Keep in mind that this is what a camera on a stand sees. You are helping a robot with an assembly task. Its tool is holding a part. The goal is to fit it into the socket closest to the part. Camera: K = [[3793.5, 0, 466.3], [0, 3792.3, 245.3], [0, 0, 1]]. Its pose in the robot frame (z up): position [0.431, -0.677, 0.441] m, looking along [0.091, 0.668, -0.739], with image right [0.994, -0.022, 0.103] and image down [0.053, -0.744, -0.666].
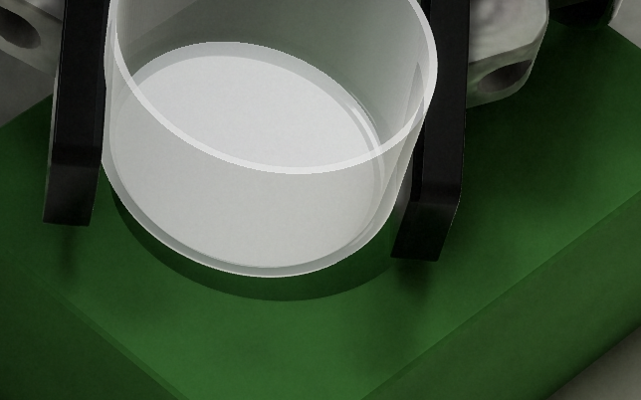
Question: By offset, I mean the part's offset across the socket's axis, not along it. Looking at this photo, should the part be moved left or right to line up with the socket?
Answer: It should be moved right.
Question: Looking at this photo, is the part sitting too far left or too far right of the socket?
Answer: It's sitting too far left.
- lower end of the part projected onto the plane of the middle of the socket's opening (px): (241, 210)
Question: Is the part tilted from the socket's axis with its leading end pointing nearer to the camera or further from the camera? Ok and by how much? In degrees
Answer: further, 5 degrees
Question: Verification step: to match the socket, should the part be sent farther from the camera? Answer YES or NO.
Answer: YES
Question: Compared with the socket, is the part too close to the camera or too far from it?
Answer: Too close
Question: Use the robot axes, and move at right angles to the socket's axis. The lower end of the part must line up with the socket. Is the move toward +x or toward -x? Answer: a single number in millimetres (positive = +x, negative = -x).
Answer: +3.5
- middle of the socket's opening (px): (266, 181)
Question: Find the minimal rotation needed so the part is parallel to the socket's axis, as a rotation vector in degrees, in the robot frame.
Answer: [-5, -5, 0]
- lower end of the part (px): (245, 161)
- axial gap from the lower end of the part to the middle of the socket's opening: 10.6 mm
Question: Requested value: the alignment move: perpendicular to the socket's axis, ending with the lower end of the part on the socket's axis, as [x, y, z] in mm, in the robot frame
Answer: [3.5, 6.0, 0.0]
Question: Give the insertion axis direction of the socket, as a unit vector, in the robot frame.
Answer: [0.00, 0.00, -1.00]
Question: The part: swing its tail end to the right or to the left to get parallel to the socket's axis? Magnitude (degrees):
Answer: left, 5 degrees
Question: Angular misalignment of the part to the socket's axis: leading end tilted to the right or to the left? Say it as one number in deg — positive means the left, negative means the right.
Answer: +5
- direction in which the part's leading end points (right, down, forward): [-0.18, 0.59, 0.79]
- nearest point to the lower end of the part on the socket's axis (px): (271, 131)
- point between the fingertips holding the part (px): (248, 225)
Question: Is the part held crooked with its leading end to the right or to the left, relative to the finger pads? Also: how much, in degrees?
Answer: left, 1 degree
